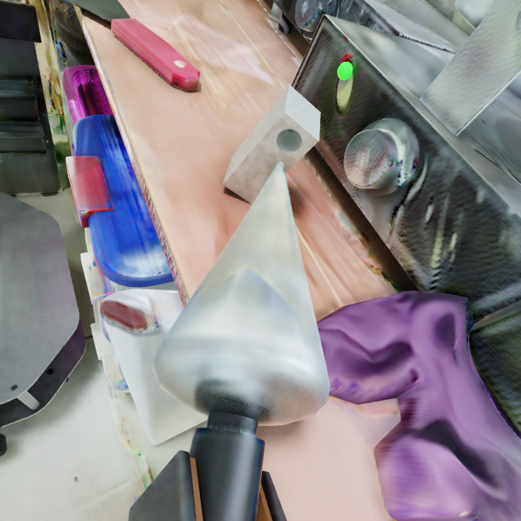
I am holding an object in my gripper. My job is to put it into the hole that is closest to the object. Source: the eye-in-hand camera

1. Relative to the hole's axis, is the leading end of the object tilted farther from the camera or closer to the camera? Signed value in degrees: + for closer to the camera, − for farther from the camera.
0
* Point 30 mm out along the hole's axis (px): (284, 169)
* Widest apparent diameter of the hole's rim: 25 px
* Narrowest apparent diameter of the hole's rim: 23 px
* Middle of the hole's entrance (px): (289, 141)
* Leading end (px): (280, 162)
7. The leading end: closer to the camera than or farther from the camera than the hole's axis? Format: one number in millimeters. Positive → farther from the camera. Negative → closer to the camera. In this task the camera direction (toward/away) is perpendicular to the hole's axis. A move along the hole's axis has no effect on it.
+12
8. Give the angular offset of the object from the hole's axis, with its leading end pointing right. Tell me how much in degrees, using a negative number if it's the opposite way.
+1
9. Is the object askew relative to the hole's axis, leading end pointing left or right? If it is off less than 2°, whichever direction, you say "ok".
ok
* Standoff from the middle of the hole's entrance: 6 mm
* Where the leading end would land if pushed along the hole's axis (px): (281, 156)
